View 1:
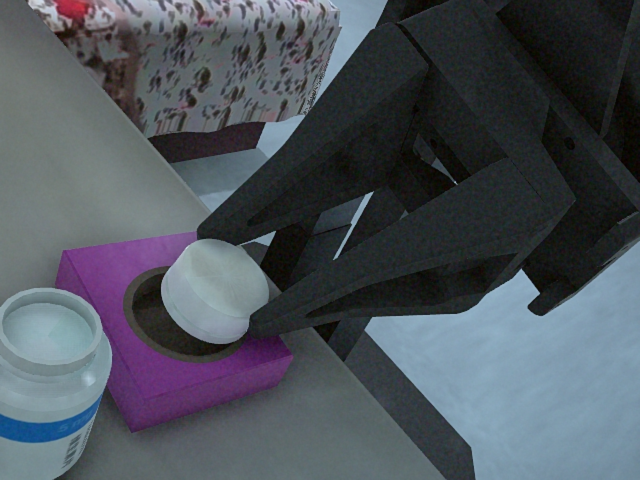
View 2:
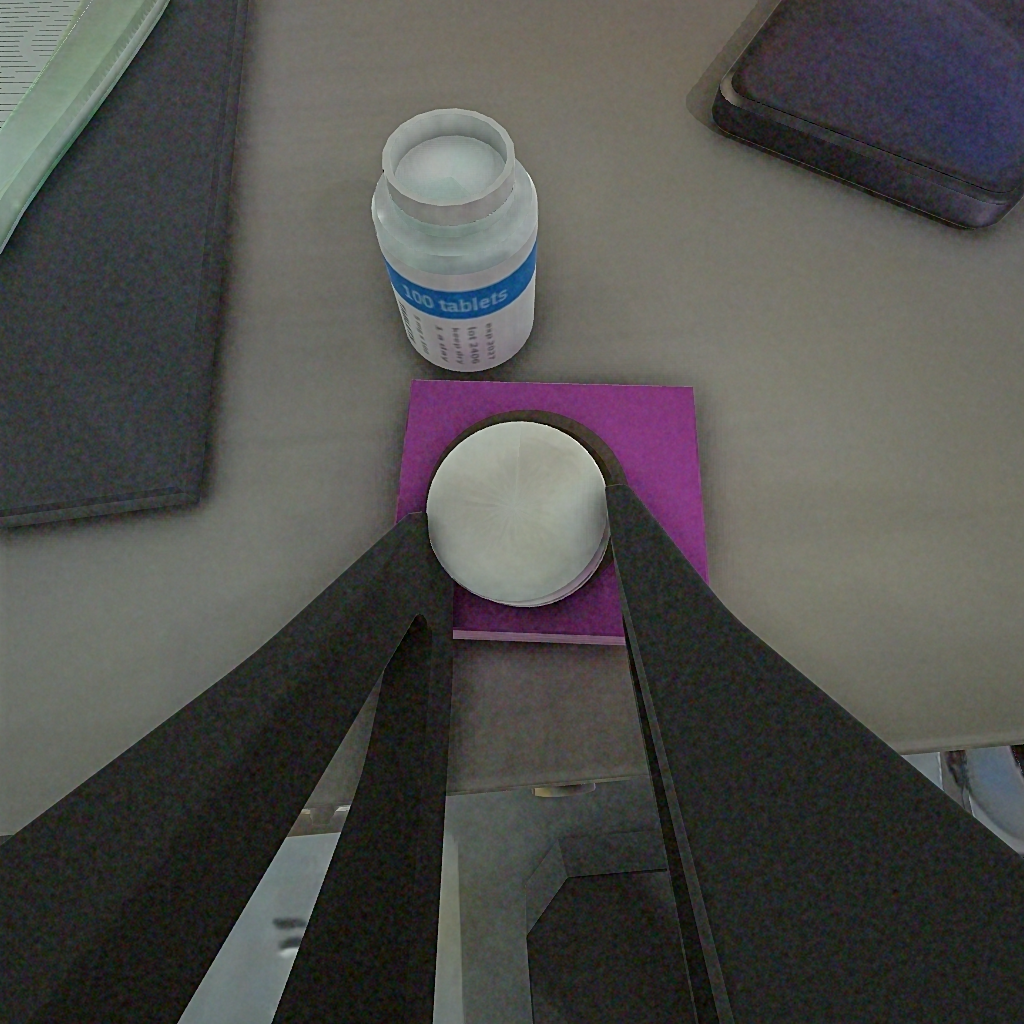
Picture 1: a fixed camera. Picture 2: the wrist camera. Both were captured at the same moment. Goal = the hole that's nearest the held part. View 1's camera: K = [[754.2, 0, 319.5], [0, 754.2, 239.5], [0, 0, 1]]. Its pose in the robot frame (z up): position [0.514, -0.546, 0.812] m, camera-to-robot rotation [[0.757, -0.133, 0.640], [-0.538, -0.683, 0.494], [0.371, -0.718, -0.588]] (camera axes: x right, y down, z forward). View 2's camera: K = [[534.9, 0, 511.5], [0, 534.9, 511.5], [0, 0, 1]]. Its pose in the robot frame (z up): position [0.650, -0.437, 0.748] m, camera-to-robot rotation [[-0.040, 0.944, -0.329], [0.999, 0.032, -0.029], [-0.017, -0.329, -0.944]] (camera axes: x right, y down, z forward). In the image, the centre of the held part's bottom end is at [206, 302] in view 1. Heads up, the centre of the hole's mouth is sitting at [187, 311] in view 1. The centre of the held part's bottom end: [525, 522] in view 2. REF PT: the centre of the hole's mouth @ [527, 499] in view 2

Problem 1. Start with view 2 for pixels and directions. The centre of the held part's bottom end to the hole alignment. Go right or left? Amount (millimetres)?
0.2 mm right
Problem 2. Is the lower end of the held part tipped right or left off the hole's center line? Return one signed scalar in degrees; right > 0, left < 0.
+8
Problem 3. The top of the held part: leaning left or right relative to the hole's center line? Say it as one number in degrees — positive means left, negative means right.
+8
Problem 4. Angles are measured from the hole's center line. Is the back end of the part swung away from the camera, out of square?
No
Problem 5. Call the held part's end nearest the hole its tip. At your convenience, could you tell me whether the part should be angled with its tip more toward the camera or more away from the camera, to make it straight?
Toward
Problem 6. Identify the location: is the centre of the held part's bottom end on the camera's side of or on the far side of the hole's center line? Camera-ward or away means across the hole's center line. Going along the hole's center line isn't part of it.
Camera's side
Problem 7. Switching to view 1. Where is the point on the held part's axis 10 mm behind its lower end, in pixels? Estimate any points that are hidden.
[223, 280]
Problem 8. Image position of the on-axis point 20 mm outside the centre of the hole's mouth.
[208, 261]
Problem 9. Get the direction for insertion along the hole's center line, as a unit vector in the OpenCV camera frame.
[-0.37, 0.72, 0.59]
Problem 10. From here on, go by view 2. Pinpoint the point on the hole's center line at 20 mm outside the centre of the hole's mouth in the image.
[529, 448]
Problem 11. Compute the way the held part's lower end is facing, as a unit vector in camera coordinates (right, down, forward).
[0.17, 0.19, 0.97]
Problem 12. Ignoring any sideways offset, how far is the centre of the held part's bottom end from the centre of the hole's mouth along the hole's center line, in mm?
2.9 mm
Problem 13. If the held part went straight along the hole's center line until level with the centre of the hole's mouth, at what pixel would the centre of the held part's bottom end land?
[525, 527]
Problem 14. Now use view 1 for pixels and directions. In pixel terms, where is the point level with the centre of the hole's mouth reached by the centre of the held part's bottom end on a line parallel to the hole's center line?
[203, 308]
